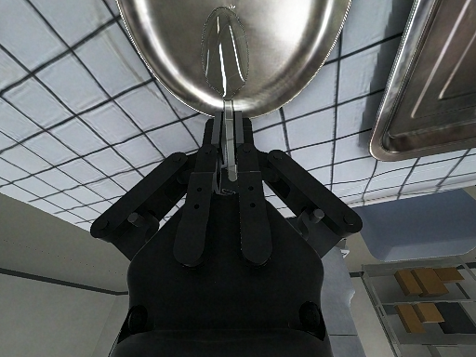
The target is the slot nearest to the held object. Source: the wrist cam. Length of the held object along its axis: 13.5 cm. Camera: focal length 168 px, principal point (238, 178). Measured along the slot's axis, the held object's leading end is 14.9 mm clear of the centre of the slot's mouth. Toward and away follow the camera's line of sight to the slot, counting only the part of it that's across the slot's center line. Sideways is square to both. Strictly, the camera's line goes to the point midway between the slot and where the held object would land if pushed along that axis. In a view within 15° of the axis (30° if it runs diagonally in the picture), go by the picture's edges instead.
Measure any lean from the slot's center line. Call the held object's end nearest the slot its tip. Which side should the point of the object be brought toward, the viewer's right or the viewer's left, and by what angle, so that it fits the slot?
The viewer's left, 23.5°
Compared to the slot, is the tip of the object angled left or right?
Right.
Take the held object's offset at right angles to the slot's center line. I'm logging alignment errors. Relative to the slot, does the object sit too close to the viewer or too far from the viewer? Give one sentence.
It sits too far from the viewer.
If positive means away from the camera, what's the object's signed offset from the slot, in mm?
+3.6 mm
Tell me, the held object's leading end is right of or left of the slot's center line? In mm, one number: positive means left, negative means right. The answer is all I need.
1.6
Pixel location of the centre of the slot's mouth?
(228, 192)
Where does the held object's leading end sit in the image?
(233, 181)
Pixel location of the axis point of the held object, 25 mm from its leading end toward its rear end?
(232, 163)
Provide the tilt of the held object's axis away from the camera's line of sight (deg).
47.2
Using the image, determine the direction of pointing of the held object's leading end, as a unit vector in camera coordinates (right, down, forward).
[0.03, 0.74, 0.67]
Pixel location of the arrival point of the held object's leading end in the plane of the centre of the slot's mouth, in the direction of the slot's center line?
(228, 189)
